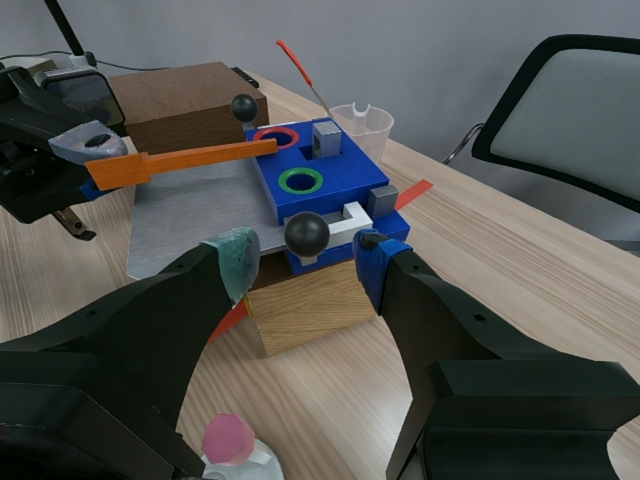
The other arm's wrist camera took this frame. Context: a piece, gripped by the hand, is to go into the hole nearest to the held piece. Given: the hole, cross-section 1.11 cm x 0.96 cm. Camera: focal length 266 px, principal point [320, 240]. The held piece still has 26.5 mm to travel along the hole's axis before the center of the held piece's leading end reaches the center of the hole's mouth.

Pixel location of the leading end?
[276, 145]
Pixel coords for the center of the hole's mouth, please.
[316, 146]
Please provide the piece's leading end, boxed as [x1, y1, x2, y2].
[274, 138, 278, 152]
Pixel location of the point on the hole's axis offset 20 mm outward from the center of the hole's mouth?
[288, 151]
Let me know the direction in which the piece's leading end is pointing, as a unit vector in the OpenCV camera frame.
[0.92, -0.26, 0.28]
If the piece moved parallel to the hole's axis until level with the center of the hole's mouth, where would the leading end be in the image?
[314, 138]
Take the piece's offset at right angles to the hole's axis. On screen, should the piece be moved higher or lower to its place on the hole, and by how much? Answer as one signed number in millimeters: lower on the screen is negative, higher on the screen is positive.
-4.8 mm
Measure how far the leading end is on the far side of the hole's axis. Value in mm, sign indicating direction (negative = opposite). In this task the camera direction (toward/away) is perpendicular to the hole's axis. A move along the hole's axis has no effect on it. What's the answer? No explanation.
3.0
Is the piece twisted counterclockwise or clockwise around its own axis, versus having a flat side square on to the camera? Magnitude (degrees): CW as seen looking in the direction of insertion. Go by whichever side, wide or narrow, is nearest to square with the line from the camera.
Can't tell exactly from this view: probably between 42° clockwise and 6° clockwise. A closer look or another angle would help.
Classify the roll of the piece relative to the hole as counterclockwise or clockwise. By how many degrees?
Hard to tell from this view: probably between 8° clockwise and 28° counterclockwise. I'd look again from closer, or from another side.
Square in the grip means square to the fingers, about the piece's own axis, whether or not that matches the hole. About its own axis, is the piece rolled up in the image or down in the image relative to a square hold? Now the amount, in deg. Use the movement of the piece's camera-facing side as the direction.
Hard to tell from this view: somewhere between 39° up and 3° up. A closer look or another angle would help.
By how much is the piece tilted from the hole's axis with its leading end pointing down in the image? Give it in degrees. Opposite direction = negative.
0
